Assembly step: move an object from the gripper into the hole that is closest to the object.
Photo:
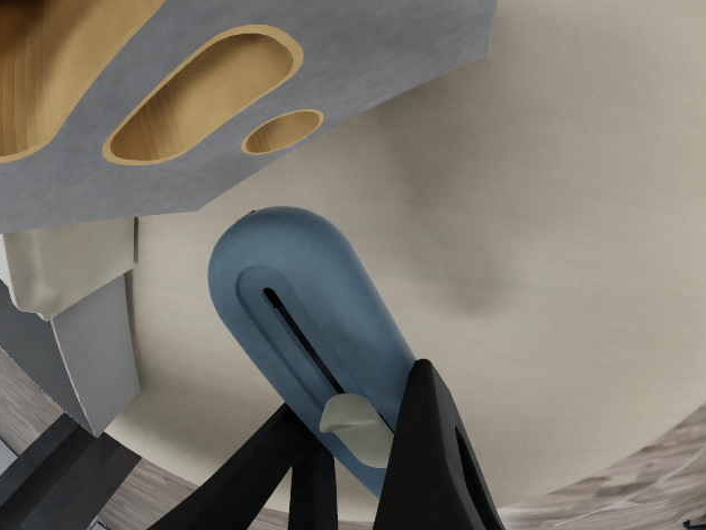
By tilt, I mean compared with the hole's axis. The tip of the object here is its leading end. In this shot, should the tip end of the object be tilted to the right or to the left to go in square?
It should be tilted to the right.
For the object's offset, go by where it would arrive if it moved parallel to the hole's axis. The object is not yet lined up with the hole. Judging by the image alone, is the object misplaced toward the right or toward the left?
Toward the right
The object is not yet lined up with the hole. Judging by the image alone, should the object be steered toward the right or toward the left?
Toward the left
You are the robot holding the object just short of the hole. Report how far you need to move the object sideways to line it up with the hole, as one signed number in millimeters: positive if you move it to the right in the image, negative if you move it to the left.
-1 mm
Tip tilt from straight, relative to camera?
12° toward the camera.
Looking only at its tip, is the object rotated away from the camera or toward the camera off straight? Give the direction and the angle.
Toward the camera, 12°
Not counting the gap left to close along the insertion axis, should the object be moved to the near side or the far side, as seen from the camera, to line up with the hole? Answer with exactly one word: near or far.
near
